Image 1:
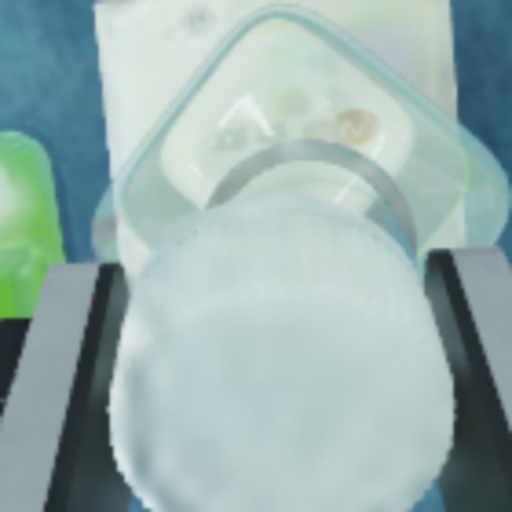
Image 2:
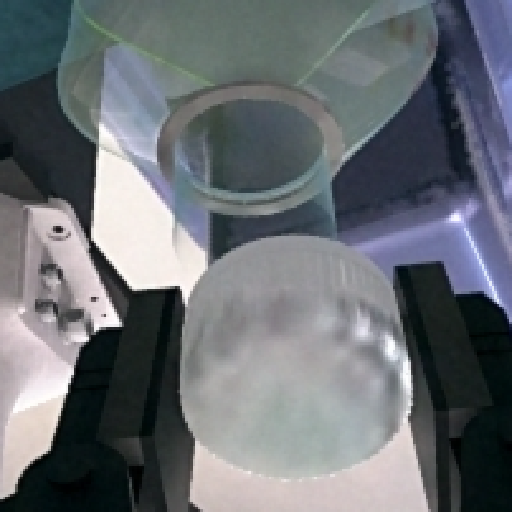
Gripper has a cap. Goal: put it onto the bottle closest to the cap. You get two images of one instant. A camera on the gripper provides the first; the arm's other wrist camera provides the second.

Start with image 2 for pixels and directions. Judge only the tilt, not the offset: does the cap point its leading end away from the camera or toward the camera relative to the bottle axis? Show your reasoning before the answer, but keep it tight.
If it were straight, the cap would be seen about 55° from end-on
It's seen about 39° from end-on
Its rear end leans 55 - 39 = 16° toward the camera, so its leading end points away from the camera
Answer: Away
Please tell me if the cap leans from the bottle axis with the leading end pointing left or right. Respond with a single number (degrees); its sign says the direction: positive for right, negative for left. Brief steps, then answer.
Leading end at [291, 322]
10 mm back along its center line: [294, 367]
If it were straight, that would be at [296, 379]
The difference has a component of 1.4 px left
At about 7.05 px/mm, that's 1.4 / 7.05 = 0.2 mm
Its rear end leans asin(0.2 / 10) = 1° that way, so its leading end points right
Answer: +1
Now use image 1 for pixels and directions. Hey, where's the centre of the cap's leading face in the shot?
[277, 326]
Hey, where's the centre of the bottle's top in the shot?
[307, 249]
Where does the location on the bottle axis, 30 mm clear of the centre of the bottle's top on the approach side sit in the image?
[319, 312]
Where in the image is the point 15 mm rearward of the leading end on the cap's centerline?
[282, 418]
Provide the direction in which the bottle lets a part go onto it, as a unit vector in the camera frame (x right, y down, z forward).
[-0.01, -0.17, 0.98]
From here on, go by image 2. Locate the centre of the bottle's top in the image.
[250, 155]
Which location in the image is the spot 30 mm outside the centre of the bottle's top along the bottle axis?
[258, 296]
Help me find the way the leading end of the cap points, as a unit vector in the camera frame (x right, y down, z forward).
[-0.01, -0.58, 0.82]
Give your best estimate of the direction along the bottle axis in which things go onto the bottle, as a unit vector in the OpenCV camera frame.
[-0.04, -0.77, 0.63]
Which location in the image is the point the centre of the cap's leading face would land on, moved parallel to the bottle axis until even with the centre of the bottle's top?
[278, 153]
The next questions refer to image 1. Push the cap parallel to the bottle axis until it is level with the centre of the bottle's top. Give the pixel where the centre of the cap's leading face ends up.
[274, 249]
